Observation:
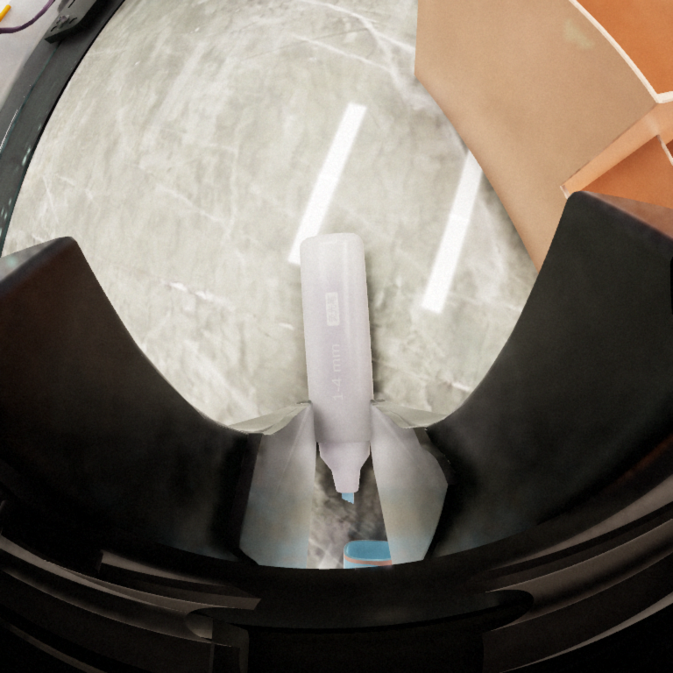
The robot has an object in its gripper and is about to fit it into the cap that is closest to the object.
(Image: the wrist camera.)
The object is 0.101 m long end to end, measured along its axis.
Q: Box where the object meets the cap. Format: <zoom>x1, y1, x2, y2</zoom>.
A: <zoom>260, 410, 440, 590</zoom>
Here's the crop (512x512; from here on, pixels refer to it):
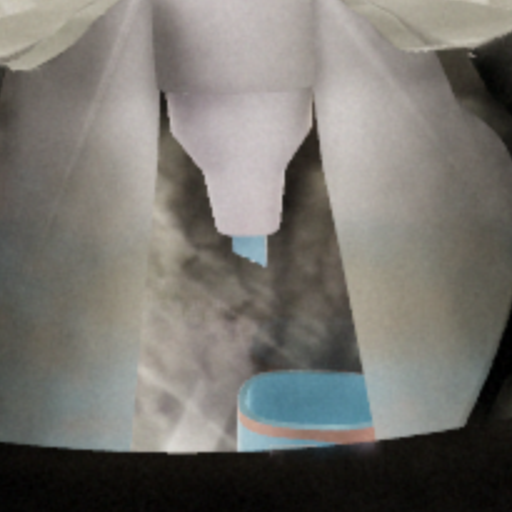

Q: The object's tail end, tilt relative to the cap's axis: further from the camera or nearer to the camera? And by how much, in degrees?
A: 0 degrees

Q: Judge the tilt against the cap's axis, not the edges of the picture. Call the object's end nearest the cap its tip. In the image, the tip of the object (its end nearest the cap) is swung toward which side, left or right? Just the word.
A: right

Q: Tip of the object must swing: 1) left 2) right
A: 1

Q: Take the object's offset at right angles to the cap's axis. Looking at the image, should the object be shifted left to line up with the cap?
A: No

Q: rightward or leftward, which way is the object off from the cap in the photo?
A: leftward
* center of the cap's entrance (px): [317, 398]
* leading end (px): [257, 263]
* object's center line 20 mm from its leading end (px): [249, 132]
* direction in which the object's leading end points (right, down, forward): [0.07, 1.00, 0.02]
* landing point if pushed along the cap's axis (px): [255, 400]
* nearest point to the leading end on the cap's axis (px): [323, 262]
